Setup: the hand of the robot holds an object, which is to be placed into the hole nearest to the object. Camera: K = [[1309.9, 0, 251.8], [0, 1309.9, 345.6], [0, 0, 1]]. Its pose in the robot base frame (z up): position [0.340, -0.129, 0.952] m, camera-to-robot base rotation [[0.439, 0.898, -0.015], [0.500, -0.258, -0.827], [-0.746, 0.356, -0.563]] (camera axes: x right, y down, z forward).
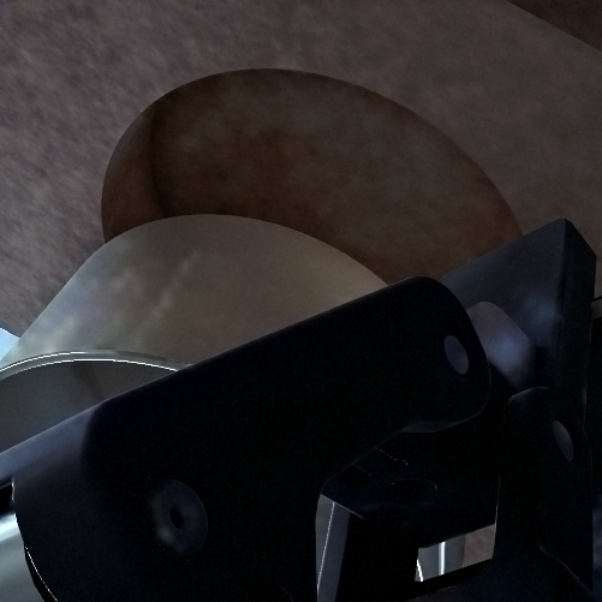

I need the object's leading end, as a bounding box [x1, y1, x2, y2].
[64, 210, 454, 521]

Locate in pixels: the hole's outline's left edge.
(108, 164)

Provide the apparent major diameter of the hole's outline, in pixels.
459 px

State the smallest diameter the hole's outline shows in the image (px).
339 px

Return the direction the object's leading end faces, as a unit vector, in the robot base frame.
[-0.45, -0.28, -0.85]

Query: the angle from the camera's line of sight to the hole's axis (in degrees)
43°

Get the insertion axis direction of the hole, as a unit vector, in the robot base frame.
[-0.43, -0.22, -0.88]

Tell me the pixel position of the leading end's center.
(252, 379)

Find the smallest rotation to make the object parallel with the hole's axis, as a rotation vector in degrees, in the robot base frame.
[3, -2, -1]

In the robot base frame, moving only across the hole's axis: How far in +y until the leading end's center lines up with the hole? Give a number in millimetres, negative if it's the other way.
+22.0

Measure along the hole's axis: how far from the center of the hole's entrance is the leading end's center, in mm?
7.9 mm

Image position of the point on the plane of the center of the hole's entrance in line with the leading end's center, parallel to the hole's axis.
(267, 353)

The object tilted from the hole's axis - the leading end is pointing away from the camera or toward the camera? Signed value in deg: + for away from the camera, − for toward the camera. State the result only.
+3

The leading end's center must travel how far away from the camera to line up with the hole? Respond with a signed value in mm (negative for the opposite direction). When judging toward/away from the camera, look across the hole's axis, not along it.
-24.1

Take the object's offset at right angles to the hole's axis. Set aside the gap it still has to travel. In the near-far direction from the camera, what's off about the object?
It's too far from the camera.

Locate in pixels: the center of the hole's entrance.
(308, 272)
